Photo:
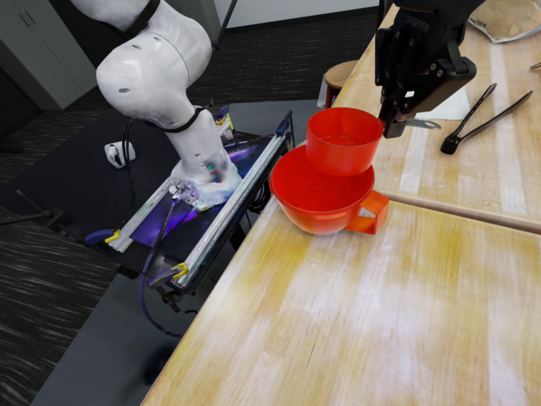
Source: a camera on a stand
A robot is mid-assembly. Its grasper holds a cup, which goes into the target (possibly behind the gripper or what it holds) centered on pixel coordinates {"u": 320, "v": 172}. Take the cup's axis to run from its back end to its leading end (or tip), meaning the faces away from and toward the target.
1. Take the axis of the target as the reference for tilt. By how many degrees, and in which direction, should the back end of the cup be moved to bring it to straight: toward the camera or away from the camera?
3°, toward the camera

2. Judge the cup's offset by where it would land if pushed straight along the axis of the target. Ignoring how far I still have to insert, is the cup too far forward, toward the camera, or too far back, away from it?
It's too far back.

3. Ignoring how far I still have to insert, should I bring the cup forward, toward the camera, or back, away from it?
I should bring it forward.

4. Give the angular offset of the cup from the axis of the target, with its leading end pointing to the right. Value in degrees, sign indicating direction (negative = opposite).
-7

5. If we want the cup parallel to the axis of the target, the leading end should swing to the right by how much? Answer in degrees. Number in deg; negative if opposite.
7

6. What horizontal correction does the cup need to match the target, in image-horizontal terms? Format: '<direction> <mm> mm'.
left 23.1 mm

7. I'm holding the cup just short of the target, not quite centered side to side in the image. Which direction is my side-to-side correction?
Leftward.
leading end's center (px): (338, 155)
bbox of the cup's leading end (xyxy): [306, 137, 372, 176]
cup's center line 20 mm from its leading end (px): (340, 142)
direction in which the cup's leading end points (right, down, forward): [0.05, 0.66, 0.75]
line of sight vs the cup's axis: 53°
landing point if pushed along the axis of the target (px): (337, 164)
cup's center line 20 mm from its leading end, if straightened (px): (339, 142)
